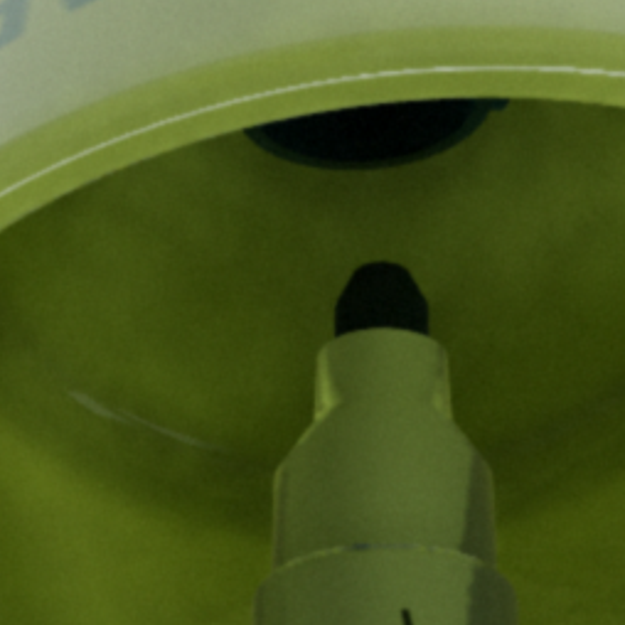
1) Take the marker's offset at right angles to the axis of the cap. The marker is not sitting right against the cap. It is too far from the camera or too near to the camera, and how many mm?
Too far from the camera, by 3.4 mm.
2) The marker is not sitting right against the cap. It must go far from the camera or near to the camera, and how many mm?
Near to the camera, by 3.4 mm.
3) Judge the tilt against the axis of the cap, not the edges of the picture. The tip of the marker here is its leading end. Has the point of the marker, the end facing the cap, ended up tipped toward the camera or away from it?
Away from it
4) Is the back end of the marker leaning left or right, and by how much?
Left, 3°
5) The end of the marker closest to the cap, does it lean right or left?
It leans right.
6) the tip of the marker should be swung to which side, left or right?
left
